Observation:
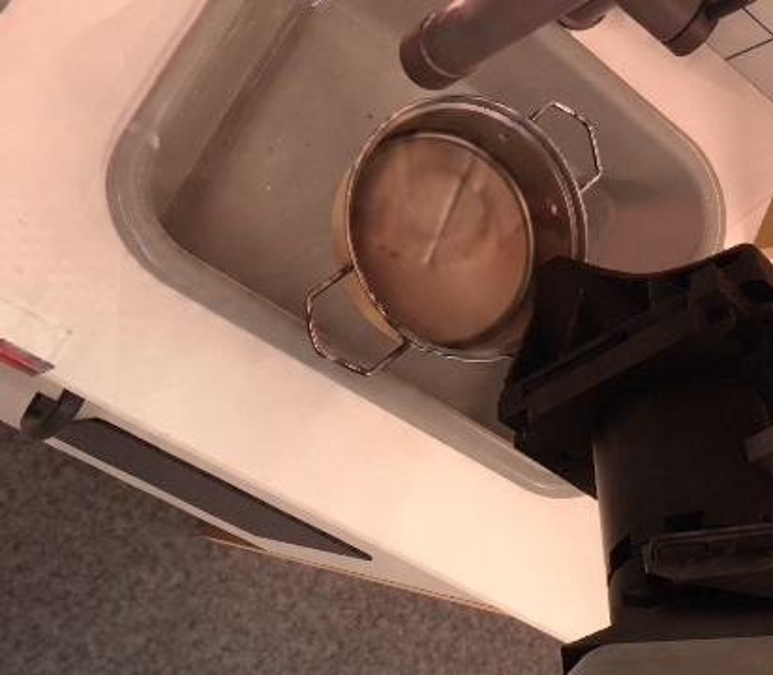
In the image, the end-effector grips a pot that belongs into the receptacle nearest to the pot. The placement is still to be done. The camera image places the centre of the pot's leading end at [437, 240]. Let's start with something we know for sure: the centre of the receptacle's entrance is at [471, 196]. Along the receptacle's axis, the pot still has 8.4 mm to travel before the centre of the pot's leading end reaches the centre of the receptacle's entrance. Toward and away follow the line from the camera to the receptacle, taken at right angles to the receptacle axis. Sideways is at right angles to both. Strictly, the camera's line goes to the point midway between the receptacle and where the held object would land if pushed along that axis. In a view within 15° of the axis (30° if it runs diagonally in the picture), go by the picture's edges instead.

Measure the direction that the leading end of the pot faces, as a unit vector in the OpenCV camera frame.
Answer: [-0.55, 0.08, 0.83]

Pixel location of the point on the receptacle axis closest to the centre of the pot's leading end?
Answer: [481, 192]

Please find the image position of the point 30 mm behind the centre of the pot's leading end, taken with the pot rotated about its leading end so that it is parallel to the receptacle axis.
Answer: [472, 228]

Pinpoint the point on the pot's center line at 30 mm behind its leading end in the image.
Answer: [472, 228]

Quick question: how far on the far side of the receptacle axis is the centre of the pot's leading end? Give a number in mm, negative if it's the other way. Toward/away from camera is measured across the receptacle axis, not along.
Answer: -26.0

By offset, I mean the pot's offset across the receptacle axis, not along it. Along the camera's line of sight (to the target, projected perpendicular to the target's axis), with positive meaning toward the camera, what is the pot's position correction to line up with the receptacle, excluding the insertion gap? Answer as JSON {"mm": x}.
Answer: {"mm": -26.0}

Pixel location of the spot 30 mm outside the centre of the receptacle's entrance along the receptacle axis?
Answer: [507, 182]

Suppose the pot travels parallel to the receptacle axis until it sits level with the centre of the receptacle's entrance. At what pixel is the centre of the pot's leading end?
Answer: [428, 243]
